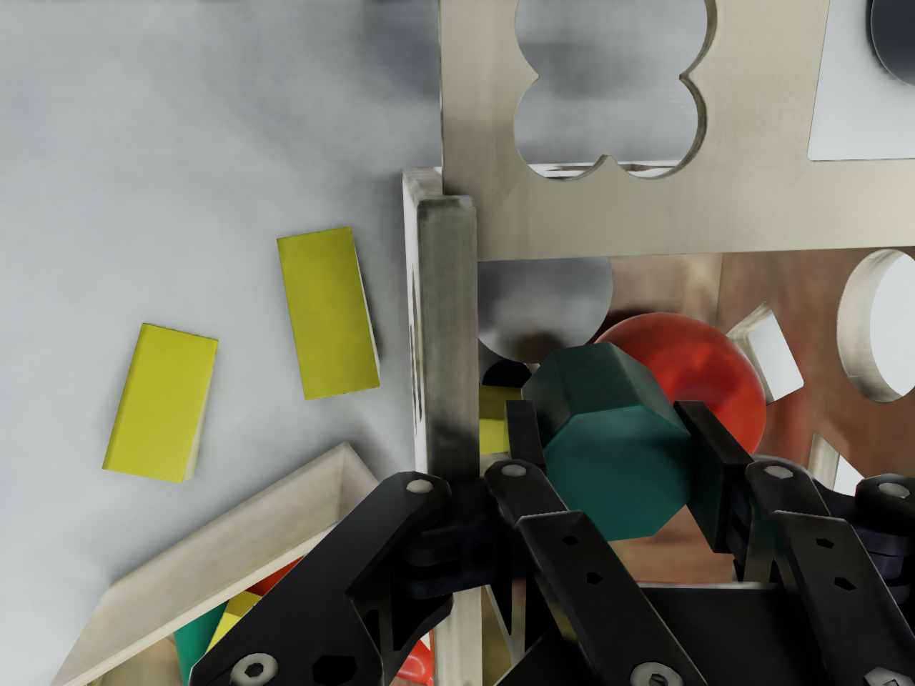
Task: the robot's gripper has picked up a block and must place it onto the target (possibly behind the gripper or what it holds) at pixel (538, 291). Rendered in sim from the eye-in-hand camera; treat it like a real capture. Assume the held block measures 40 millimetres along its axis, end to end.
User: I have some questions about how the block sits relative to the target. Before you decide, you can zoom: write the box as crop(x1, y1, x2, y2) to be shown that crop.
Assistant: crop(330, 80, 760, 510)
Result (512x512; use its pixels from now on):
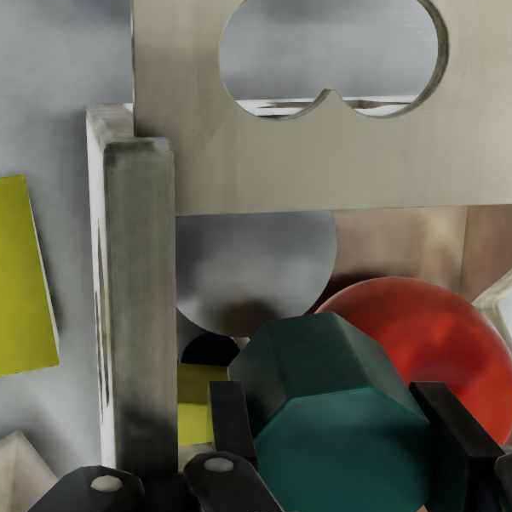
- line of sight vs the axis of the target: 19°

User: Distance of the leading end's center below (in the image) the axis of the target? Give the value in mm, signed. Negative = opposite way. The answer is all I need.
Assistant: 26.6

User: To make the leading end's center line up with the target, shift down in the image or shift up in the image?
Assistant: up
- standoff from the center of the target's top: 31.5 mm
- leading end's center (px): (306, 383)

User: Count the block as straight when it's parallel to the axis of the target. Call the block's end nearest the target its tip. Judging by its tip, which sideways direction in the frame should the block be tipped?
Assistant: Left

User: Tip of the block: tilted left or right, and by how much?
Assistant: Right by 8°
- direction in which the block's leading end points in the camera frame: [0.03, -0.36, 0.93]
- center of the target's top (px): (248, 251)
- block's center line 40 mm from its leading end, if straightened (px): (365, 462)
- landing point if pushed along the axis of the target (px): (274, 340)

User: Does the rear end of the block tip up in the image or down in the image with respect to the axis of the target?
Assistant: down
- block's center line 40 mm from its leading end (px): (338, 472)
